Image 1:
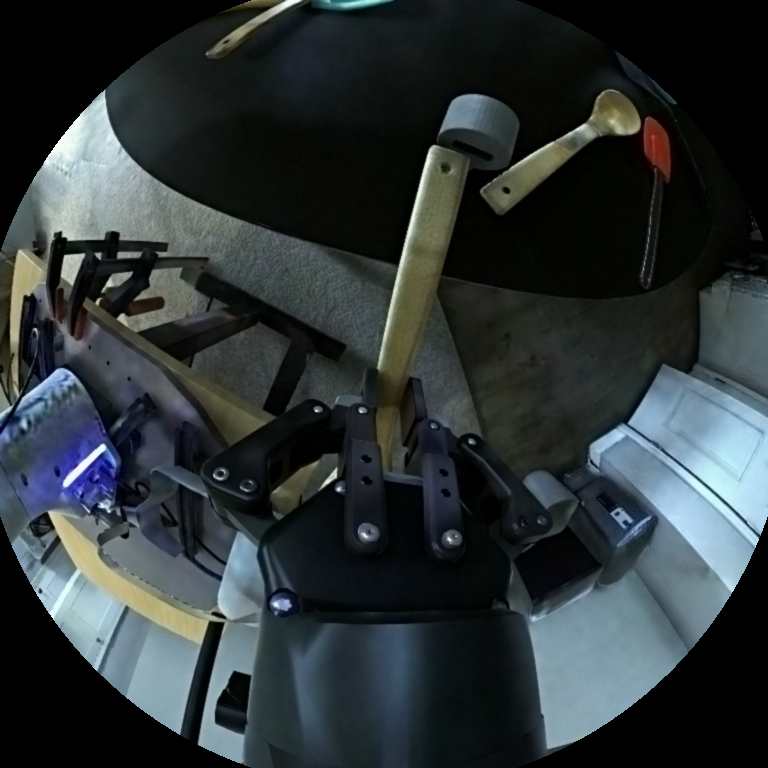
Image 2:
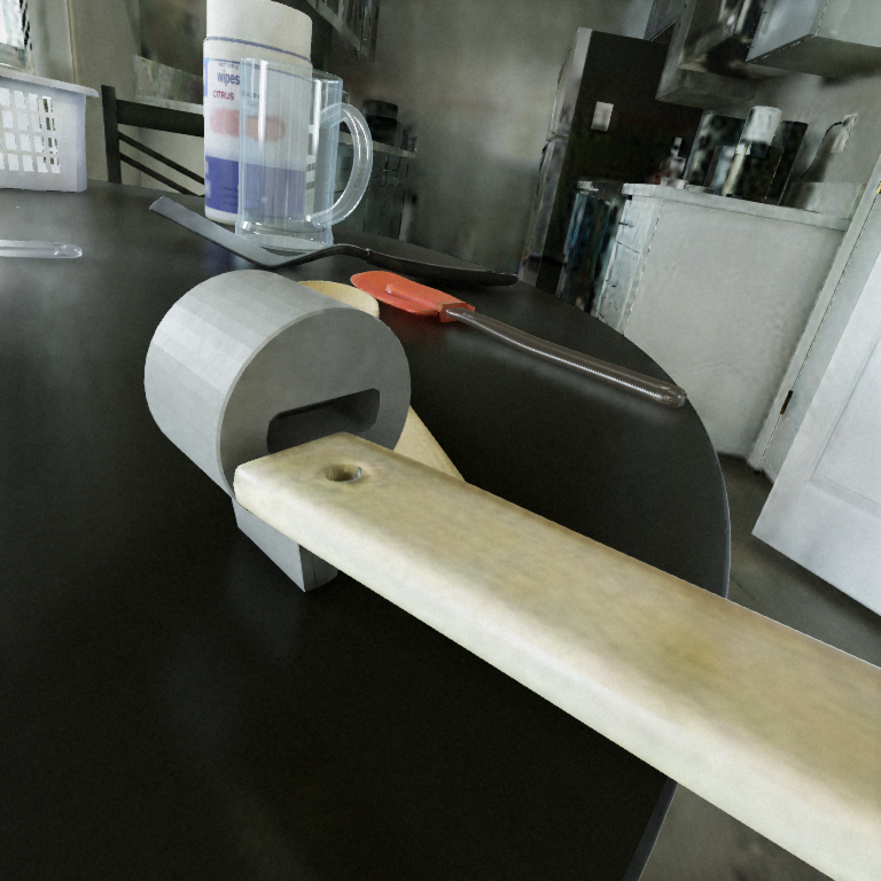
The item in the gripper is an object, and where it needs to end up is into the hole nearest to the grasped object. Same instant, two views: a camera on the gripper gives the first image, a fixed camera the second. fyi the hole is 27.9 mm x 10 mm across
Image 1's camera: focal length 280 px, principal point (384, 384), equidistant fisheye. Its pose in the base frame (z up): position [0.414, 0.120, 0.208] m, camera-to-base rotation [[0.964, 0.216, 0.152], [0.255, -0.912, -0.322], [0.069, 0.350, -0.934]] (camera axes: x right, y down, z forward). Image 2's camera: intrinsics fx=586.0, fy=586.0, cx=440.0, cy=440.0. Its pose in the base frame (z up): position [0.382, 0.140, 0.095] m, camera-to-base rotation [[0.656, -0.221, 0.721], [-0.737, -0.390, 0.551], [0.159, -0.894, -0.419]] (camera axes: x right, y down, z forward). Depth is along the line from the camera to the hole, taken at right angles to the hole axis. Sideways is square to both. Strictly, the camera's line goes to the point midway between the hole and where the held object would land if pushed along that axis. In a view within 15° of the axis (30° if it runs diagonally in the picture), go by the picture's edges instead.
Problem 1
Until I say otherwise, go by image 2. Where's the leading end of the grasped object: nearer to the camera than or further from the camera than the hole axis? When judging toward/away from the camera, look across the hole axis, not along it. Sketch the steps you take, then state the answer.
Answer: Image 2: leading end at (289, 461), hole at (327, 422)
Image 1: leading end at (450, 151), hole at (473, 150)
Let g be the gap along the axis, d the offset away from image 2's camera, and s the offset downward in image 2
s ≈ 10.5 mm
In image 2 it looks -1.7 mm out along the axis: 0.69 g + 0.72 d - 0.04 s = -1.7
In image 1 it looks -13.2 mm across the axis (right is positive): 0.61 d - 0.79 s = -13.2
Solving: g = 6.5 mm, d = -8.0 mm
Answer: nearer
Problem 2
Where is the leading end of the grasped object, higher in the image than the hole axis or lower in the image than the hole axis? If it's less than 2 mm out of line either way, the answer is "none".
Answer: lower
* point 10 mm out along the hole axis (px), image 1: (469, 162)
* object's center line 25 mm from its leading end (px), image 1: (442, 182)
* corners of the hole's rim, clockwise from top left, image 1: (454, 138), (496, 156), (490, 162), (450, 145)
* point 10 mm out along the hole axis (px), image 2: (357, 441)
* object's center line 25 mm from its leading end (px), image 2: (381, 513)
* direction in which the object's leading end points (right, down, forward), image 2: [-0.74, -0.31, 0.59]
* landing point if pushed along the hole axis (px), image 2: (270, 446)
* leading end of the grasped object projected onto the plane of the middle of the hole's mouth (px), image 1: (452, 144)
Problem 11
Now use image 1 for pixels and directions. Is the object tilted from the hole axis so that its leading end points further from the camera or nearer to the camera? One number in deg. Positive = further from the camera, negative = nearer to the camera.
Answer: +5
